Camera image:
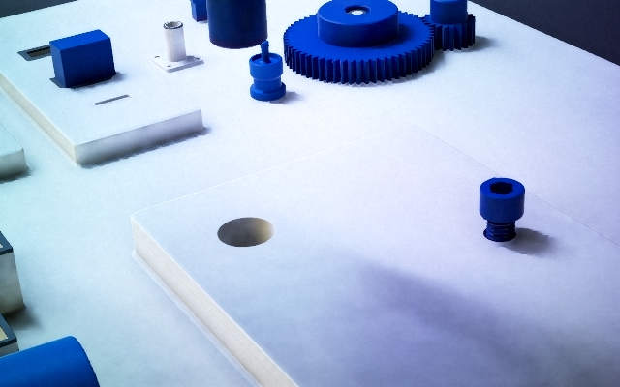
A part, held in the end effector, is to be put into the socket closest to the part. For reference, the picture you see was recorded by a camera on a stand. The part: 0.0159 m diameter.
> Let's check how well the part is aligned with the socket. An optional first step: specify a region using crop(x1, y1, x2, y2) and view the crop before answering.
crop(80, 0, 430, 350)
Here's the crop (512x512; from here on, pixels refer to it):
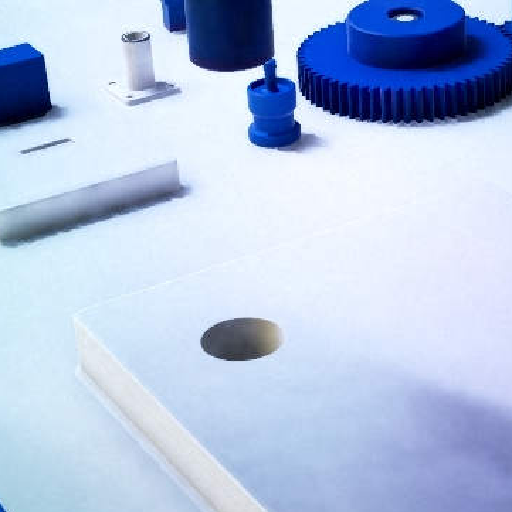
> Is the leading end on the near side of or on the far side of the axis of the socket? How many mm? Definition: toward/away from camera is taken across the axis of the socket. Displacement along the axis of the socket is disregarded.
far side, 4.3 mm
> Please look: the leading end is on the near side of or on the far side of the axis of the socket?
far side
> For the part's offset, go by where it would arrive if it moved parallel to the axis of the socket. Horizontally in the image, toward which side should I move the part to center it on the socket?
The left.
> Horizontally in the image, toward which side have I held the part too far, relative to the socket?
The right.
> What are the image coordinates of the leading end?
(232, 57)
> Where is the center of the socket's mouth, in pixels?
(243, 338)
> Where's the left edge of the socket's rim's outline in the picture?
(200, 342)
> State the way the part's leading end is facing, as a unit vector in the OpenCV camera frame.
[0.04, 0.87, 0.48]
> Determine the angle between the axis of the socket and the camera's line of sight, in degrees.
59°
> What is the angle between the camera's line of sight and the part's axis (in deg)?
69°
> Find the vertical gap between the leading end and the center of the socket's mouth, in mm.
58.1 mm
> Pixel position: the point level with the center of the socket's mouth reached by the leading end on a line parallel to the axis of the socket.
(255, 326)
